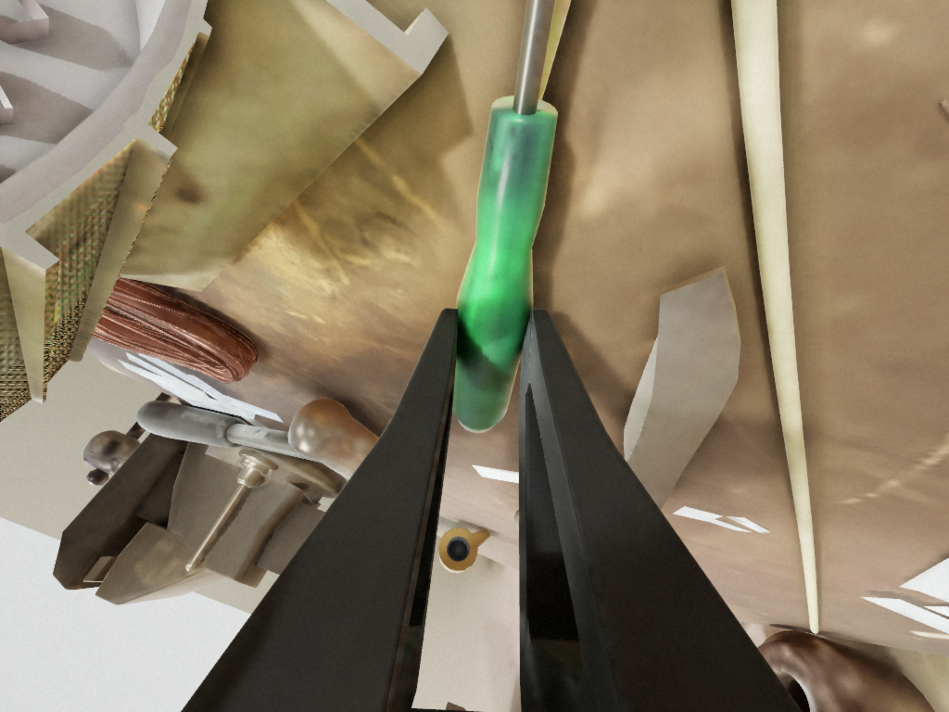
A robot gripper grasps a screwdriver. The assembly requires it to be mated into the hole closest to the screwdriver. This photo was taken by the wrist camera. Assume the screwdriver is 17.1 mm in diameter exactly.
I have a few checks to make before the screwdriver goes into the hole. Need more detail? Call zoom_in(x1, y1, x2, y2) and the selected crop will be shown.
zoom_in(300, 220, 700, 620)
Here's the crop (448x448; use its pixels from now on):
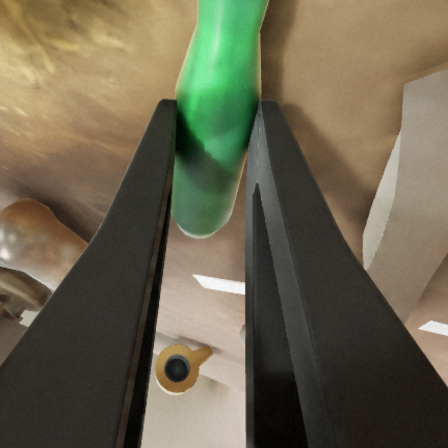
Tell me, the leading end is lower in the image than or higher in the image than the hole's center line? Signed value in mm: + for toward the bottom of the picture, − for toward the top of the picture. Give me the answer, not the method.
-7.2
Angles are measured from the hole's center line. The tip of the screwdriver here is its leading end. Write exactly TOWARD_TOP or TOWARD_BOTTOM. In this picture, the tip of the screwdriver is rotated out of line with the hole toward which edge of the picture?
TOWARD_BOTTOM
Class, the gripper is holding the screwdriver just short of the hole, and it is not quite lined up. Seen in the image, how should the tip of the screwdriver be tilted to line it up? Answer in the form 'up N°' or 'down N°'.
up 4°
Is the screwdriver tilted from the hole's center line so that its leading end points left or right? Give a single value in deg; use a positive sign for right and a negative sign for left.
0
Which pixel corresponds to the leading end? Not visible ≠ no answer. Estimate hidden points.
(198, 220)
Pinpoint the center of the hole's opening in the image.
(177, 367)
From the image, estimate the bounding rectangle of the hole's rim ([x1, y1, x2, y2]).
[165, 355, 188, 381]
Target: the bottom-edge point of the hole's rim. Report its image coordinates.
(176, 381)
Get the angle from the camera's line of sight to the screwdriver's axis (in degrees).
28
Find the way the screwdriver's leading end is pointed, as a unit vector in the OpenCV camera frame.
[-0.07, 0.59, 0.80]
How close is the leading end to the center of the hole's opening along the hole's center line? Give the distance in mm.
Unclear from nearly end-on: probably 250 to 289 mm. A side view would settle it.
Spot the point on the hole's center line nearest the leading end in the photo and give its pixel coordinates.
(208, 244)
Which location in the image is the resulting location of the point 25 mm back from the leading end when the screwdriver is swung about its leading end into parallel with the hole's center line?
(206, 177)
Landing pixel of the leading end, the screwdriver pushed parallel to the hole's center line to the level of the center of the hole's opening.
(173, 357)
